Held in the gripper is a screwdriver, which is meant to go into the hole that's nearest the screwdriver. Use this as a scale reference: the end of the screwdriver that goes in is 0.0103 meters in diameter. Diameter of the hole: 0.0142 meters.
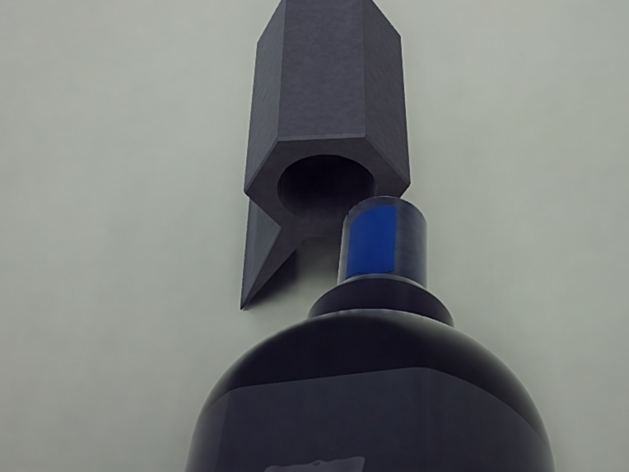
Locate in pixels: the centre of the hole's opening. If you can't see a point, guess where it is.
(326, 190)

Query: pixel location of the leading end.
(385, 226)

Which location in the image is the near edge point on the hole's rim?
(325, 154)

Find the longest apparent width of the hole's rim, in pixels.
100

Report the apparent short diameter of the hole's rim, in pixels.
68

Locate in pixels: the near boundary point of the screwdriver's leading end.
(386, 194)

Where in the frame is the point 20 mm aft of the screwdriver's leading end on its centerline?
(378, 353)

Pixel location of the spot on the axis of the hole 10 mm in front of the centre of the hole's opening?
(326, 244)

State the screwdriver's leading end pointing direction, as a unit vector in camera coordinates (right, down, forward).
[0.06, -0.62, 0.78]

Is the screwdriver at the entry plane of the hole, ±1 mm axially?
no

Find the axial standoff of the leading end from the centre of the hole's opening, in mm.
16.7

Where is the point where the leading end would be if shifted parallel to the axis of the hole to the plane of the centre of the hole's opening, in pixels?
(381, 131)

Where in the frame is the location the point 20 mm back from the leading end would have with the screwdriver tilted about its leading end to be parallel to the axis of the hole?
(391, 366)

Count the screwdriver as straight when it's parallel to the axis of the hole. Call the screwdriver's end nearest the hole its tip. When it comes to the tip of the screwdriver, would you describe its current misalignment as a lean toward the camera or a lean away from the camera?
Away

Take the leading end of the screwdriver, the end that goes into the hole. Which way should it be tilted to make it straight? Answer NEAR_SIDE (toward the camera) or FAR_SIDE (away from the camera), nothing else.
NEAR_SIDE

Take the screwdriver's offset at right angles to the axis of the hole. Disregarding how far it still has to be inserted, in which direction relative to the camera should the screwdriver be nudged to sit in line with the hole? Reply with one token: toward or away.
away

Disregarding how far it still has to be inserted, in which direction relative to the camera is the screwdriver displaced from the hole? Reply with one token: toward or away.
toward

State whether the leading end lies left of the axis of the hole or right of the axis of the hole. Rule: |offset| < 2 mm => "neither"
right

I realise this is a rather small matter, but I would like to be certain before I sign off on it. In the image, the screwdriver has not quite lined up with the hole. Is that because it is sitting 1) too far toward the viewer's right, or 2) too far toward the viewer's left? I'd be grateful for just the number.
1
